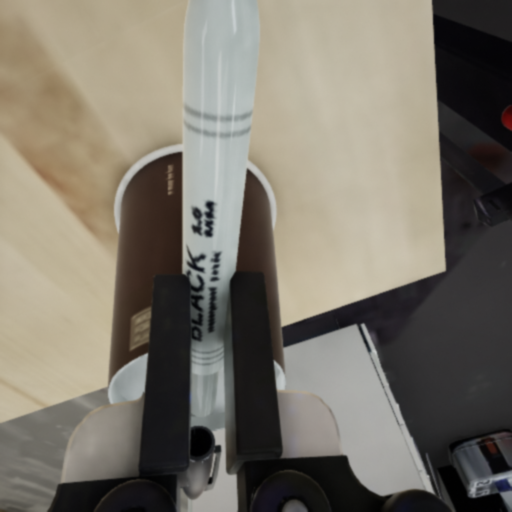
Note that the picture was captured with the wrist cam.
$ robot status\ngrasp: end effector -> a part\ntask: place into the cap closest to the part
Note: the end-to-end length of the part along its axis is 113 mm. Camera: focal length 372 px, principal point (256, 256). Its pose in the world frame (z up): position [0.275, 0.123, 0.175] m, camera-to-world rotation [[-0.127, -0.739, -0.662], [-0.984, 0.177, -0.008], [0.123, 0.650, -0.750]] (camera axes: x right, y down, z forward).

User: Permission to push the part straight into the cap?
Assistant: Yes. It's lined up and straight, so guide it straight in.
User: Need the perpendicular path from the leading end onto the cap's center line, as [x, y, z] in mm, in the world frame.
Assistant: [0.0, 0.1, 0.1]
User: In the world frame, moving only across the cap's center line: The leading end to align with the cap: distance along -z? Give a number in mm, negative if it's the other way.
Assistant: -0.1
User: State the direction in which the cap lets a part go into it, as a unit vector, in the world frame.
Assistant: [-0.96, 0.27, 0.01]
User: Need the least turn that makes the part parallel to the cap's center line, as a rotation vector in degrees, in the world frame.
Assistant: [0, 1, -1]
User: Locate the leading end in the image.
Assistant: (201, 403)
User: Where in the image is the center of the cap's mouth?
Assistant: (198, 441)
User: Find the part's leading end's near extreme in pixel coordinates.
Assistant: (200, 417)
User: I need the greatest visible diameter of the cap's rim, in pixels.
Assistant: 29 px
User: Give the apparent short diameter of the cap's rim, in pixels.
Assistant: 27 px
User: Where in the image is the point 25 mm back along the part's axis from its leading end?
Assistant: (204, 359)
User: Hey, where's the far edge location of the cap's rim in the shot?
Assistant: (199, 427)
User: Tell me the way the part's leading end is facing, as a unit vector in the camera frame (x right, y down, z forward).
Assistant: [-0.12, 0.75, 0.65]
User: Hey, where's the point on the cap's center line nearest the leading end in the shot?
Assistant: (201, 403)
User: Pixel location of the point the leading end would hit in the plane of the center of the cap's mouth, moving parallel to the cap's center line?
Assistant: (198, 441)
